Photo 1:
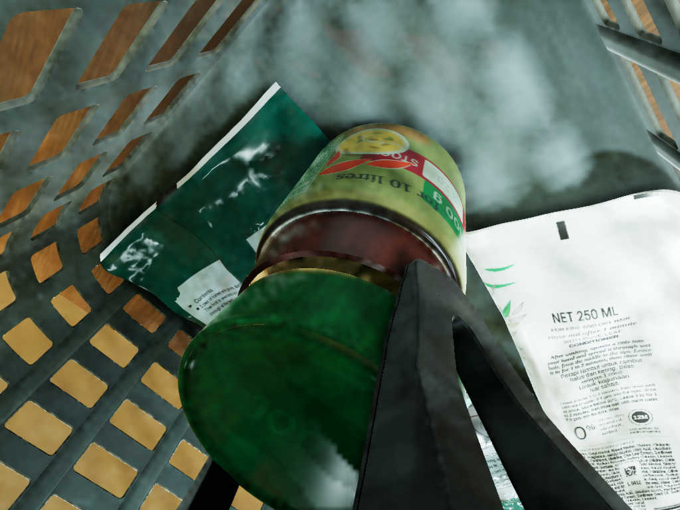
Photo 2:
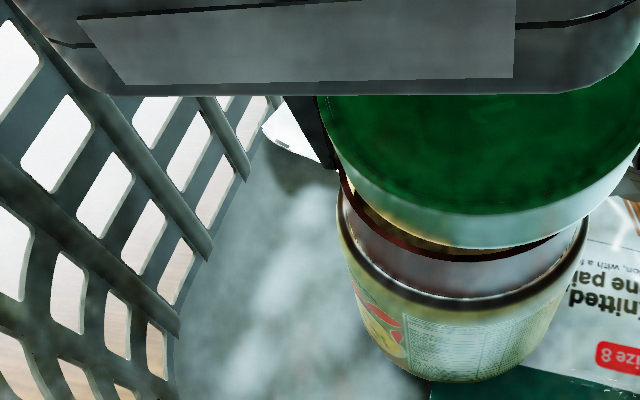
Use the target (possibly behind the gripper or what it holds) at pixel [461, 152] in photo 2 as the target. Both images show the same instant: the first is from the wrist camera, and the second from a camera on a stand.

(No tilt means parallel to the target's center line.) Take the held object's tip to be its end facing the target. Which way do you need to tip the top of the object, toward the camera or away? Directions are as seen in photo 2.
away
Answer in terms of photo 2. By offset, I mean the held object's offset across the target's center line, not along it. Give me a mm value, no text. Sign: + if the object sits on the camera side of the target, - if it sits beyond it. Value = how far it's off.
-5
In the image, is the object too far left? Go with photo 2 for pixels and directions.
No
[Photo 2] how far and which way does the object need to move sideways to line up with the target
3 mm left
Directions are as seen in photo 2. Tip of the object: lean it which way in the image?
Left
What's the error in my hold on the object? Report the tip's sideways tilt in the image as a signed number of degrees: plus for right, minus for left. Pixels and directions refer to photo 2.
3°
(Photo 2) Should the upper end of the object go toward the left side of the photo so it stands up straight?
No
